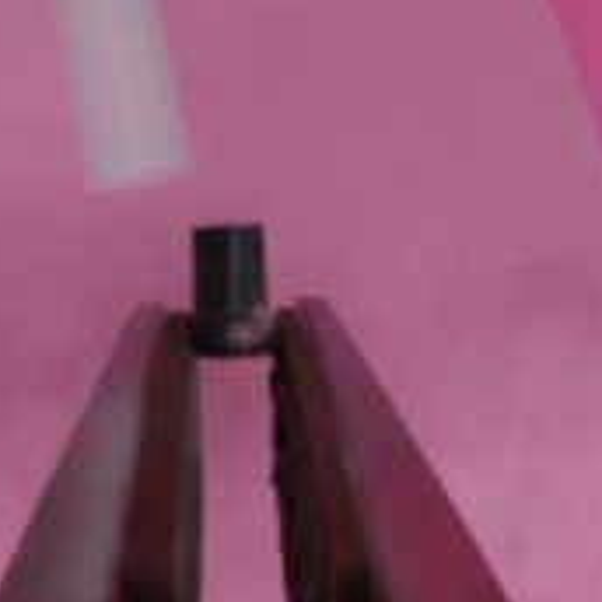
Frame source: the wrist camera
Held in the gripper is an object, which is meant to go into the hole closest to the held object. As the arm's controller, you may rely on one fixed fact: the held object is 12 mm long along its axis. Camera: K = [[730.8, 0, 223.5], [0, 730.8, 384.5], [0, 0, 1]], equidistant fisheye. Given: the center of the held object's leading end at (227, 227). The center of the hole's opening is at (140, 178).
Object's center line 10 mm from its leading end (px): (232, 333)
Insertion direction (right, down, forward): [-0.20, -0.97, -0.16]
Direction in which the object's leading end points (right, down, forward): [-0.05, -0.99, -0.15]
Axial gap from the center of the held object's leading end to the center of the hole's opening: 6 mm
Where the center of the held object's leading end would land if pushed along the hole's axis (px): (214, 166)
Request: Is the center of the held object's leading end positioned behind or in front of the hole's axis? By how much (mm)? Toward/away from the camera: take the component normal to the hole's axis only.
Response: 3 mm behind
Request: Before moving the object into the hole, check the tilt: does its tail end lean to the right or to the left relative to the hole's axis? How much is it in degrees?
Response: 9° left
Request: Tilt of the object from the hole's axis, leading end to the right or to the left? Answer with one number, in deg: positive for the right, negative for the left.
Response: 9
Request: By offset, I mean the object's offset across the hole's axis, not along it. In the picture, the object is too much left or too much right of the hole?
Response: Too much right
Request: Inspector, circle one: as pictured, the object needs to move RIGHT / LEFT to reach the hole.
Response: Left
